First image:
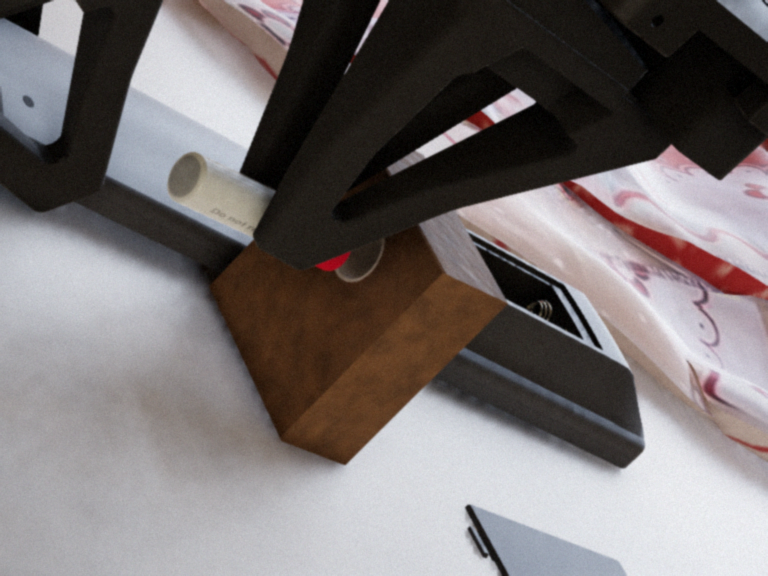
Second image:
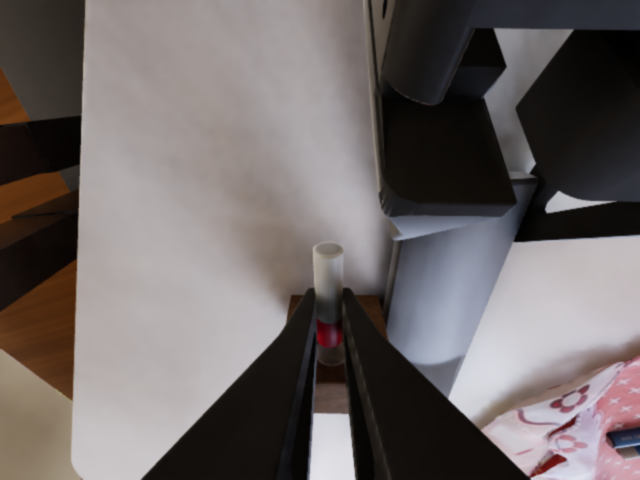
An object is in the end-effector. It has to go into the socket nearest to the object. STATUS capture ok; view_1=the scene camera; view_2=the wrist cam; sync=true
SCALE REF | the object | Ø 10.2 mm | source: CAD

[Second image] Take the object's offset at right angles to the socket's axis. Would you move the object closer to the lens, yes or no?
Yes

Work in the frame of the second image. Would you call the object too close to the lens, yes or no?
No

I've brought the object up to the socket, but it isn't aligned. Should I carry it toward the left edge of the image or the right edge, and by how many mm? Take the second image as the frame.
The right edge, 0.7 mm
